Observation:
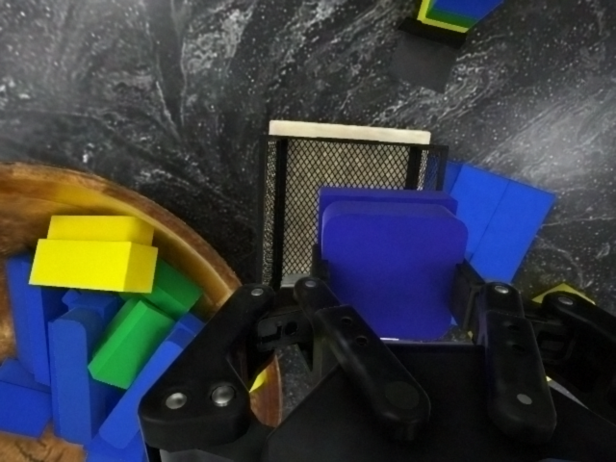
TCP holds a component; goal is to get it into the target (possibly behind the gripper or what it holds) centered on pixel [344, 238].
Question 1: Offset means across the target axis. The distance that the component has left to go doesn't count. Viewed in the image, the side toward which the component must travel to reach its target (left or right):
Left
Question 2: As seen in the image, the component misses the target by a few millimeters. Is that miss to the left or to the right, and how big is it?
To the right, 15.9 mm
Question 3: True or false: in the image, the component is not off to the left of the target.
True
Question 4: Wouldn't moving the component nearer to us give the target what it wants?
Yes
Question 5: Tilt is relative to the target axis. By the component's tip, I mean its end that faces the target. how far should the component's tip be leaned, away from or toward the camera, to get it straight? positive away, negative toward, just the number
+6°
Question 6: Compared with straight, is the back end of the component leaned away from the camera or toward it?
Away from the camera
